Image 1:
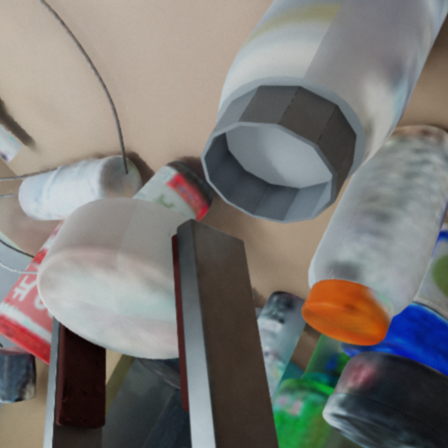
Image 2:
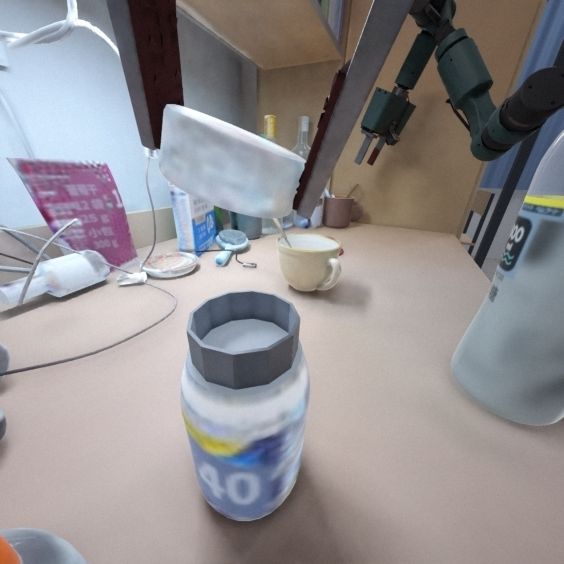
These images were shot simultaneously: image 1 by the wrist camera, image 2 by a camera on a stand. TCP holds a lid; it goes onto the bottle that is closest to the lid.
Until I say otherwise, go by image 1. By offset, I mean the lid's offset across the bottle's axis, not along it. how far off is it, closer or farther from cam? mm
farther, 2 mm

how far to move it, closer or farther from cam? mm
closer, 2 mm

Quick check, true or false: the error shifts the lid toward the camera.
False

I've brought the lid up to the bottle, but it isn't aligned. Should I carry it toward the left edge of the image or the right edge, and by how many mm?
The right edge, 21 mm

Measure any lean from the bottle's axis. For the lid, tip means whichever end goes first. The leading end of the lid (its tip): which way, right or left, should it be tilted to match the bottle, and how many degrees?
Right, 11.4°

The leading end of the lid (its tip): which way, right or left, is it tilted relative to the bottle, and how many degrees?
Left, 11.4°

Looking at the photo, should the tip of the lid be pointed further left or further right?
It should be pointed further right.

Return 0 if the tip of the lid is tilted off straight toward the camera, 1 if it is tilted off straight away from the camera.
1

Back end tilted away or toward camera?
toward
